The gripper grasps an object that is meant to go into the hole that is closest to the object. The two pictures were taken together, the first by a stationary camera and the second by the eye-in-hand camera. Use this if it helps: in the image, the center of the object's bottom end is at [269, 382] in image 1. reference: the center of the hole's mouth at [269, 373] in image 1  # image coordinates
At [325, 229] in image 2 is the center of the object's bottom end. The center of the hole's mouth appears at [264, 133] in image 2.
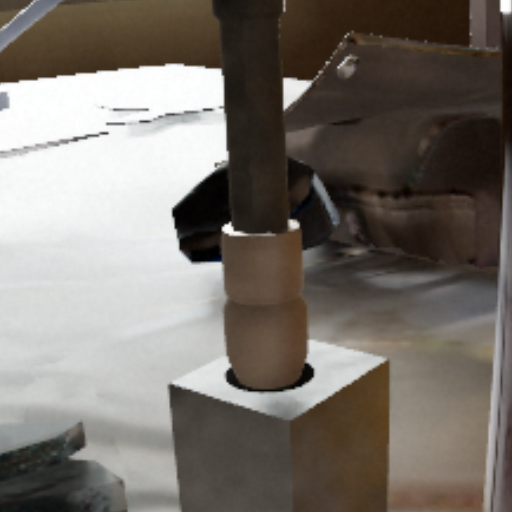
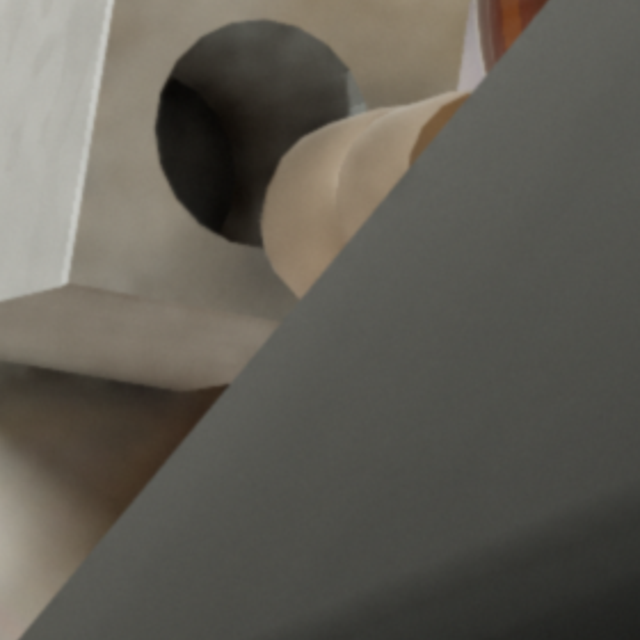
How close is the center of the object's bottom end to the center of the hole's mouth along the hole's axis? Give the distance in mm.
1.7 mm
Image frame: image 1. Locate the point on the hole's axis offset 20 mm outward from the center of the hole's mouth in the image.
[264, 259]
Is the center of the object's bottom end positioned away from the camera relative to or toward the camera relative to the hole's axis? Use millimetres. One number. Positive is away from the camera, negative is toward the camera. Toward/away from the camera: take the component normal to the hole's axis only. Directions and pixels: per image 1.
-7.4
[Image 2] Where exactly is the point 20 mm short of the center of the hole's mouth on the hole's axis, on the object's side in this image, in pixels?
[390, 94]
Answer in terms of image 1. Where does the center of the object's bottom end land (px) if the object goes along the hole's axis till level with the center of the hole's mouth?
[269, 392]
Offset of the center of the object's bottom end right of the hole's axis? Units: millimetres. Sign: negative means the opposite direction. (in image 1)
-0.2
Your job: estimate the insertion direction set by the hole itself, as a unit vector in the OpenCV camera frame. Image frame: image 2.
[-0.52, 0.16, 0.84]
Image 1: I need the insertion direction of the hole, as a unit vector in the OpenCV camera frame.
[0.05, 0.93, 0.36]
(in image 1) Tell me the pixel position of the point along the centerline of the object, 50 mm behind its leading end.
[252, 65]
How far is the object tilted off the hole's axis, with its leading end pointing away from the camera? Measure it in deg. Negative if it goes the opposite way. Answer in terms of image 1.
0
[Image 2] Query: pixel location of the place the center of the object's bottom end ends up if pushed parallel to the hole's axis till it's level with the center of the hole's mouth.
[314, 232]
